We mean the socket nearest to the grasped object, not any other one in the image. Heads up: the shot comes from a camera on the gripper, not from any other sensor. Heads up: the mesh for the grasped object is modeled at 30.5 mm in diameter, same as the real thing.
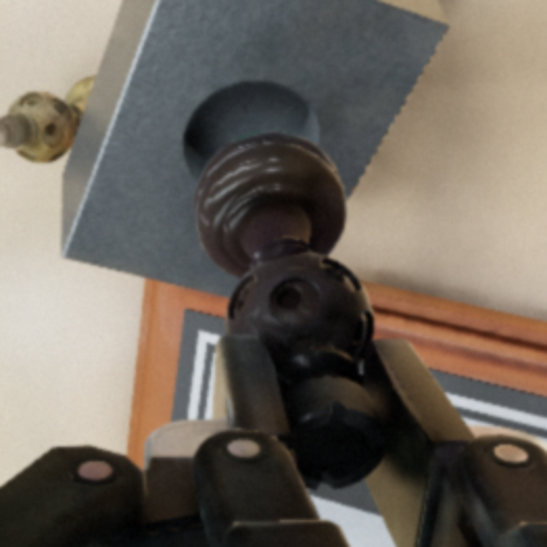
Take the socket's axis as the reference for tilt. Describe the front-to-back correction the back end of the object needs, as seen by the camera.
Leaning away from the camera
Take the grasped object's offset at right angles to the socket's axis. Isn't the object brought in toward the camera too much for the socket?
Yes
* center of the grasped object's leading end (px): (265, 195)
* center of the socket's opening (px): (250, 142)
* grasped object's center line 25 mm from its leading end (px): (282, 261)
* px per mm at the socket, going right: 4.4
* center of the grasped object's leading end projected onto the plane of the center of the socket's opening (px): (250, 125)
